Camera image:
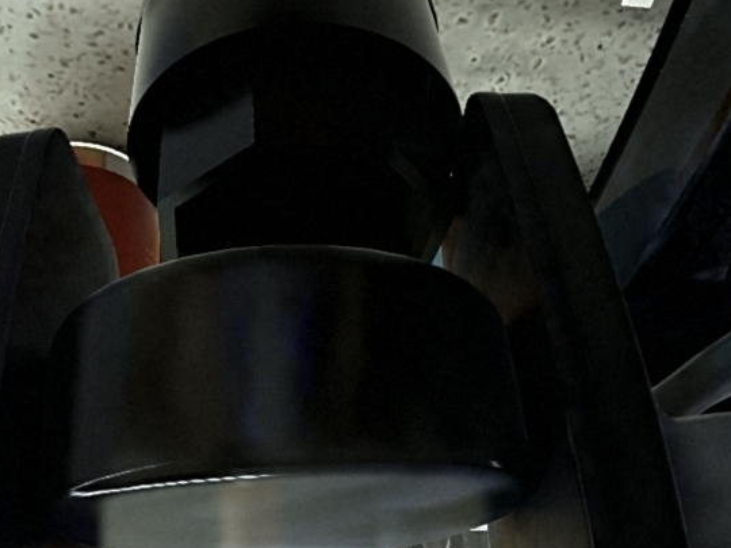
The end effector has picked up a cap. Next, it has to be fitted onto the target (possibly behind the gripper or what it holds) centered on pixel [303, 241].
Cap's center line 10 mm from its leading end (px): [286, 496]
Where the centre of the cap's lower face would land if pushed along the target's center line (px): [270, 211]
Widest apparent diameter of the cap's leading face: 451 px
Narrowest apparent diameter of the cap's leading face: 194 px
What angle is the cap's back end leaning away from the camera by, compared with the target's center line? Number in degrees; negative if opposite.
0.9
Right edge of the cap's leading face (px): [498, 344]
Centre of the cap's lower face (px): [278, 361]
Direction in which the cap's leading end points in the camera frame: [-0.06, -0.86, 0.51]
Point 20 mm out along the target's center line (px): [321, 463]
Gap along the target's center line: 14 mm
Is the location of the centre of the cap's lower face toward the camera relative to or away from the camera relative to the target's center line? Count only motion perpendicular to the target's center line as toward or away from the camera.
Toward
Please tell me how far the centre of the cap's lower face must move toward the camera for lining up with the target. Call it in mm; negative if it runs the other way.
-5
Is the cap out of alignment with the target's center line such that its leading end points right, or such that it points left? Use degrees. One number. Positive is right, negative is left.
0.1
